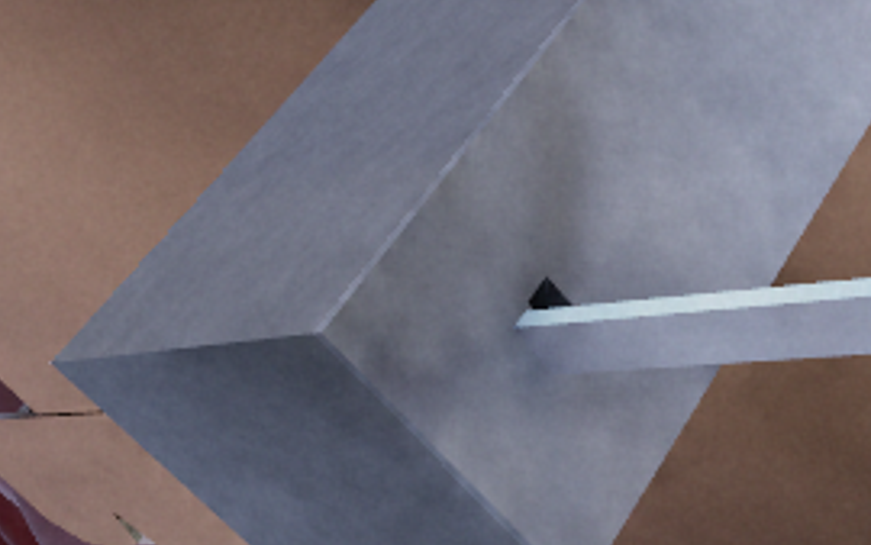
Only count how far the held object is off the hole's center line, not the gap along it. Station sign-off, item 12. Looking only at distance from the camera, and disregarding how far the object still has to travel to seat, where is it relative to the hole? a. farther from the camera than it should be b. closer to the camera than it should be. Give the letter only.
b
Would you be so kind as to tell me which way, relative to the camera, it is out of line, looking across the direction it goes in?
Toward the camera
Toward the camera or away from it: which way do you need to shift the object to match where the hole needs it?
Away
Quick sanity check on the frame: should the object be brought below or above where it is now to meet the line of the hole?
Above
